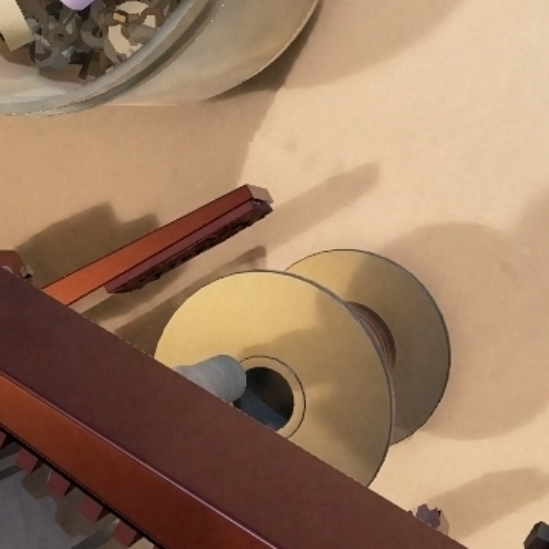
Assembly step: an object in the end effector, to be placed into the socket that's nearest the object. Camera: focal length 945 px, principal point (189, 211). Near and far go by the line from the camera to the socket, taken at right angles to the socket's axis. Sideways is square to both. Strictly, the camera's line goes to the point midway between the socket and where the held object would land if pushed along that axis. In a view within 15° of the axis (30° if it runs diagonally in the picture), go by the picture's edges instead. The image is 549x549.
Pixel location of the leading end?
(226, 377)

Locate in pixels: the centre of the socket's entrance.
(262, 400)

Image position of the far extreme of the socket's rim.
(237, 413)

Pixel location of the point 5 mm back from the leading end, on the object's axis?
(216, 382)

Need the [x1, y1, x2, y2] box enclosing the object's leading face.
[204, 353, 248, 401]

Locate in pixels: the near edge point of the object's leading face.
(245, 367)

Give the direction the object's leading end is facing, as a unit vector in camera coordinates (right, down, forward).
[0.44, -0.03, 0.90]

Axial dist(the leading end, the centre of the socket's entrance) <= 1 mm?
no

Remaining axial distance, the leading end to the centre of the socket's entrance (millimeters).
7 mm

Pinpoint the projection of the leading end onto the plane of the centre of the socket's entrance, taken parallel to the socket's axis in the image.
(239, 370)

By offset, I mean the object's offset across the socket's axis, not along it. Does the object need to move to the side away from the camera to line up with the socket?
No

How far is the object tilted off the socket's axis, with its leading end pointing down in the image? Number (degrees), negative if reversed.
1

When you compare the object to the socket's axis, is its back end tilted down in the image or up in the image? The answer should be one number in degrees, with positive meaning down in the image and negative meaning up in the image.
-1

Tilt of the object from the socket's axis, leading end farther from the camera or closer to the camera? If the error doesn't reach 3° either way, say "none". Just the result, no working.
none

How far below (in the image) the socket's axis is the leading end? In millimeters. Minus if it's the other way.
-8
